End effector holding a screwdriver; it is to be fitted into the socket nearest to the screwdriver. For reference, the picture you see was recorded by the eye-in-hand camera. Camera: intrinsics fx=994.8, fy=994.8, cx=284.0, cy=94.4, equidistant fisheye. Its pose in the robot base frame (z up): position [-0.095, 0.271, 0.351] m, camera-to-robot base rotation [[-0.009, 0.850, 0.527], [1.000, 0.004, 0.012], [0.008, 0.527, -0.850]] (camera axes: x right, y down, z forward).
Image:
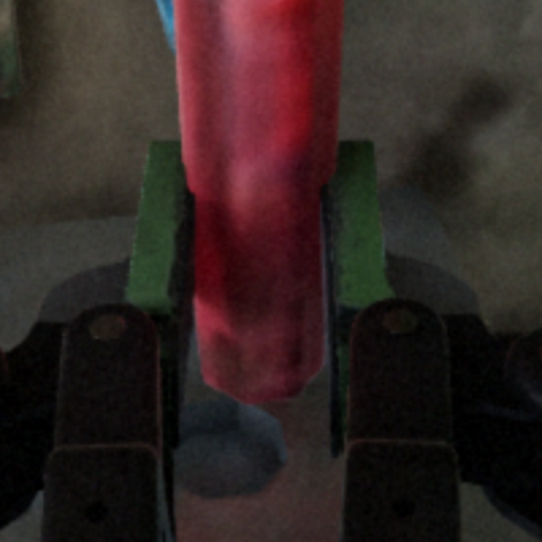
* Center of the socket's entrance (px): (221, 446)
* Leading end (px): (261, 362)
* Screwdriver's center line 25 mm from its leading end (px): (258, 266)
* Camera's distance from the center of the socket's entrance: 19.3 cm
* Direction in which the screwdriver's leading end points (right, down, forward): [0.00, 0.82, 0.57]
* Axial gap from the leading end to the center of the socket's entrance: 15 mm
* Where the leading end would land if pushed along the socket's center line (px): (261, 415)
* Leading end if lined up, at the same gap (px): (218, 394)
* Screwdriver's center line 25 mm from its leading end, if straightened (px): (260, 261)
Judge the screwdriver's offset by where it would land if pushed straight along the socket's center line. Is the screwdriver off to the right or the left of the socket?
It's off to the right.
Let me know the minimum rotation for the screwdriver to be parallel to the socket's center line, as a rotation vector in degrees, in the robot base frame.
[0, -3, -1]
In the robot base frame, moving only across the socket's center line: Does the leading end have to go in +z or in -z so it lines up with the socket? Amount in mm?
8 mm +z
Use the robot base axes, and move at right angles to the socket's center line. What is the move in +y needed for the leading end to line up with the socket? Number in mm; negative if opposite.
-8
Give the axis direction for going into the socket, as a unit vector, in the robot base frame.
[1.00, 0.00, 0.00]
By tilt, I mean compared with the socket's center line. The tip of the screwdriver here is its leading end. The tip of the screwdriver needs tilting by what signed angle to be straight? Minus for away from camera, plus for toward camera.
+3°
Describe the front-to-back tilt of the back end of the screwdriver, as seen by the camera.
Leaning toward the camera
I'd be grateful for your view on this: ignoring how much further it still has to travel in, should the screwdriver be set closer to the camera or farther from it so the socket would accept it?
closer
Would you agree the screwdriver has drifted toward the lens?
No
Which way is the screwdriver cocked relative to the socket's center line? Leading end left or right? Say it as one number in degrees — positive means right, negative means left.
1
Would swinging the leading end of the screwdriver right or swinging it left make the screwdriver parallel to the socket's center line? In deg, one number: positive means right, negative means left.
-1
